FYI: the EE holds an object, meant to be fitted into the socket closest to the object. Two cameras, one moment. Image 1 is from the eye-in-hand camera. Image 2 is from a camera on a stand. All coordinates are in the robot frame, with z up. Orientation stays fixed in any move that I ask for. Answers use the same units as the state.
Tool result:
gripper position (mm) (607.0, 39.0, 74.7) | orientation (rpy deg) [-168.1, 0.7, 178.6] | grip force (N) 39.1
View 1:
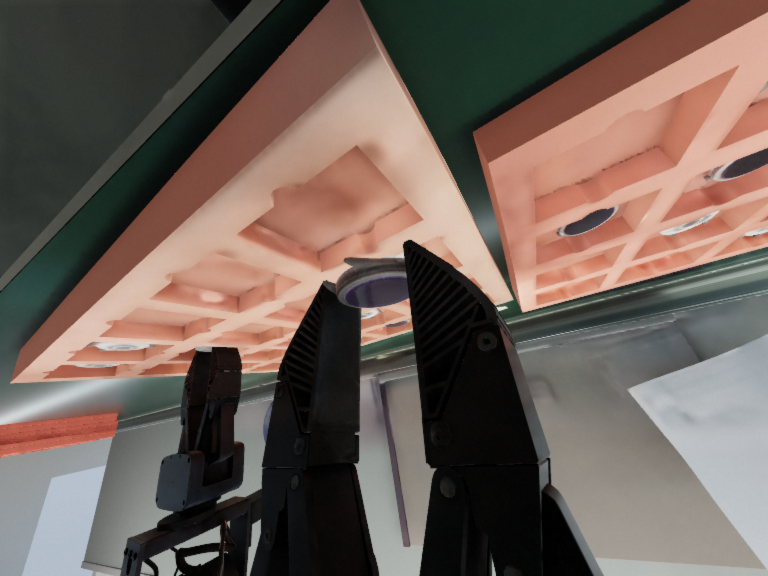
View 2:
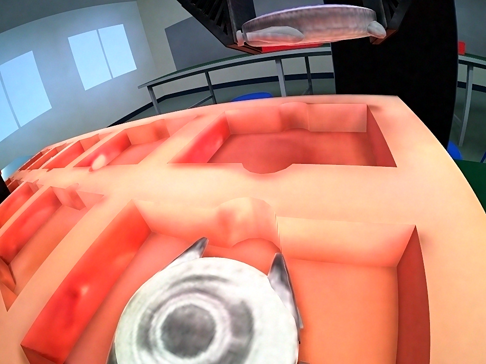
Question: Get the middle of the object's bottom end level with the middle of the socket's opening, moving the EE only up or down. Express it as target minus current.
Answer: (0.0, 0.0, -32.7)

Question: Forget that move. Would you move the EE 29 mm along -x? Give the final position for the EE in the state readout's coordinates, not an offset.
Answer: (578.0, 39.0, 74.7)
